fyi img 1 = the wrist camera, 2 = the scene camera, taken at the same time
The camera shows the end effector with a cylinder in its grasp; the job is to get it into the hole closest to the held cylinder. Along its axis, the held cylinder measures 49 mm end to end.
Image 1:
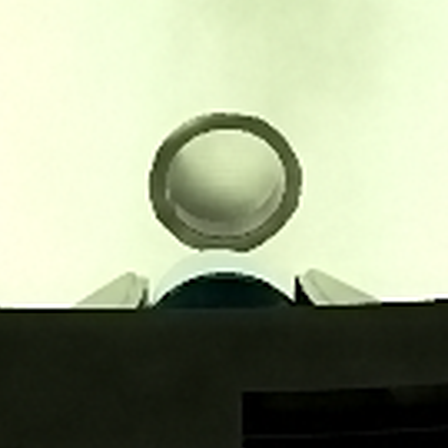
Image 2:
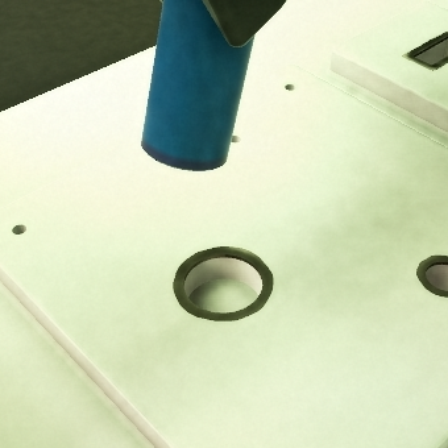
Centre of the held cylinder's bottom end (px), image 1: (217, 312)
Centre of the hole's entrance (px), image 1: (226, 184)
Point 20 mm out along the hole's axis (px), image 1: (239, 230)
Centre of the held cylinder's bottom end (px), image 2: (184, 152)
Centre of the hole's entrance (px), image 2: (223, 282)
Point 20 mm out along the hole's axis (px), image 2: (221, 214)
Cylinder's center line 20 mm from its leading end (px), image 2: (204, 46)
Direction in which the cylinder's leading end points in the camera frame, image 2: [-0.22, 0.84, 0.49]
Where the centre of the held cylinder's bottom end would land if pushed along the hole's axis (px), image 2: (192, 282)
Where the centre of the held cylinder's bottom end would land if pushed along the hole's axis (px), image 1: (197, 219)
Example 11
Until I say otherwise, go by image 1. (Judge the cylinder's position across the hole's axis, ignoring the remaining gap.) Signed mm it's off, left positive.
5.1 mm
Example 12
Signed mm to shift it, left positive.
-5.1 mm
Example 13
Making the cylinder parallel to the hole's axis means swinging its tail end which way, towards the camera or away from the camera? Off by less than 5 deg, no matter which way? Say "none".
Away
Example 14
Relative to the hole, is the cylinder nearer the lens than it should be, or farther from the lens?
Farther
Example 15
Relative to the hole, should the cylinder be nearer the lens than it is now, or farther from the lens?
Nearer
